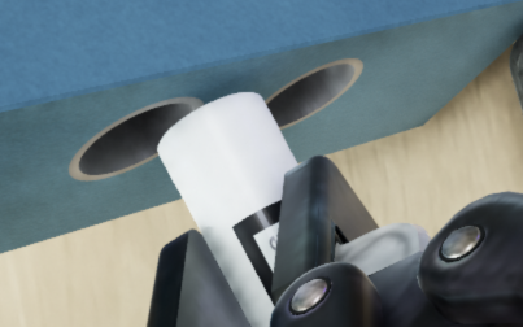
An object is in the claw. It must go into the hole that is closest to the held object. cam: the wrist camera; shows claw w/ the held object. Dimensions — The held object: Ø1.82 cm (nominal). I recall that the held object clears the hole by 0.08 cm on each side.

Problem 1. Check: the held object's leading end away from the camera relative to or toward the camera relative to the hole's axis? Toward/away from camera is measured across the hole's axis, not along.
Away

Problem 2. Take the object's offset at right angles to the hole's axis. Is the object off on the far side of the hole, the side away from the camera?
Yes

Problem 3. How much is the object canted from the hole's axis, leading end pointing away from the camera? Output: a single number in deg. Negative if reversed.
0
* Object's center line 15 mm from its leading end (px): [254, 206]
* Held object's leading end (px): [209, 123]
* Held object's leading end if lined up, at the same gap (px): [144, 152]
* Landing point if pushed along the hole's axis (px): [202, 111]
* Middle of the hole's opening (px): [137, 140]
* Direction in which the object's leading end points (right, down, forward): [-0.46, -0.84, 0.30]
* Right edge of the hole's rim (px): [194, 109]
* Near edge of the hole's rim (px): [125, 120]
